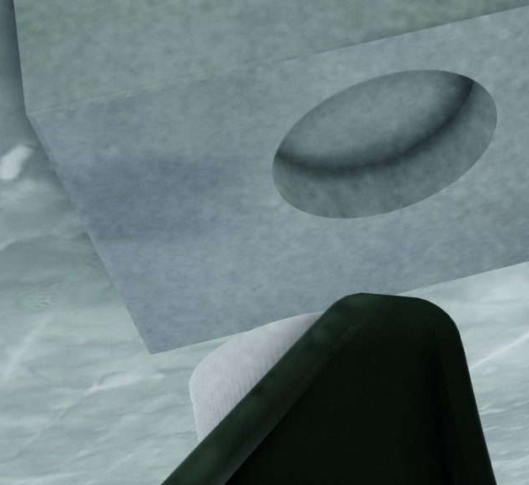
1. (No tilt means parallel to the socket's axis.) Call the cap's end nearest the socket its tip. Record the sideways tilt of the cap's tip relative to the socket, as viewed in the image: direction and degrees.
Right, 2°
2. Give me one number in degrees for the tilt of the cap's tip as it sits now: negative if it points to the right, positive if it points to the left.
-2°
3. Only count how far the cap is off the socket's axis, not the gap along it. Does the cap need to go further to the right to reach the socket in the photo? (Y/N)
Y
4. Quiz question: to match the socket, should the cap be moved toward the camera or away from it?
Toward it
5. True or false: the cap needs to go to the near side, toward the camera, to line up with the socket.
True
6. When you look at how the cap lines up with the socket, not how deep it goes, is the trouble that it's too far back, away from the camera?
Yes
